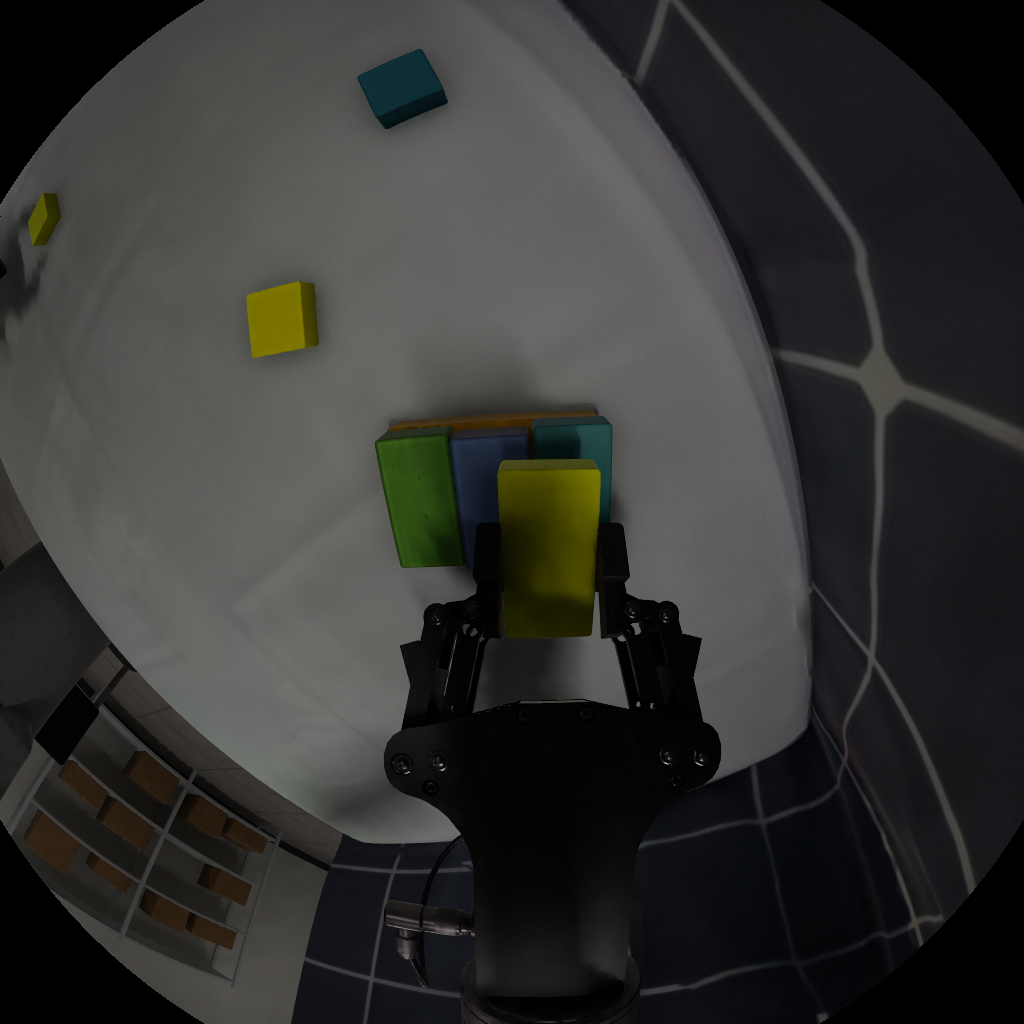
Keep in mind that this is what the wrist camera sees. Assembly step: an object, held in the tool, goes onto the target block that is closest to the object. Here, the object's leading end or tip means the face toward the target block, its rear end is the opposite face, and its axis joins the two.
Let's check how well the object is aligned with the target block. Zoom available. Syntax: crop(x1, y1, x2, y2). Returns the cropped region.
crop(400, 390, 660, 650)
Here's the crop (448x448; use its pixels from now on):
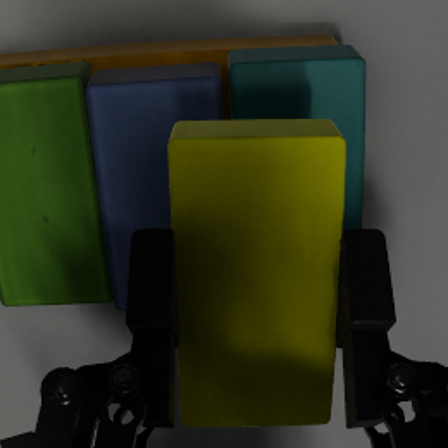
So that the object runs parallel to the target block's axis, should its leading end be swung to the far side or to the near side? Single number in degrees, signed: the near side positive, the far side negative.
6
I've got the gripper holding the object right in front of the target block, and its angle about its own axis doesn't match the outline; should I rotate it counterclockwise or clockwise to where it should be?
Rotate it 2° counterclockwise.
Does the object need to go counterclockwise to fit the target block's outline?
Yes
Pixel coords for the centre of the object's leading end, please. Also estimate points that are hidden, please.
(254, 265)
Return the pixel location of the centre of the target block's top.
(163, 203)
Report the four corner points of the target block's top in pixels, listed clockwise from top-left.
(82, 84), (222, 75), (234, 307), (114, 312)
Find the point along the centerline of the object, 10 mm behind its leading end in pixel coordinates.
(256, 287)
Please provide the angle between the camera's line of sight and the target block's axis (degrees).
25°
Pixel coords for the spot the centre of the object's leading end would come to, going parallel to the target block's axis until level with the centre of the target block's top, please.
(247, 205)
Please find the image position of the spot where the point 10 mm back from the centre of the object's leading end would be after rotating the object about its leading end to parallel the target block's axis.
(257, 291)
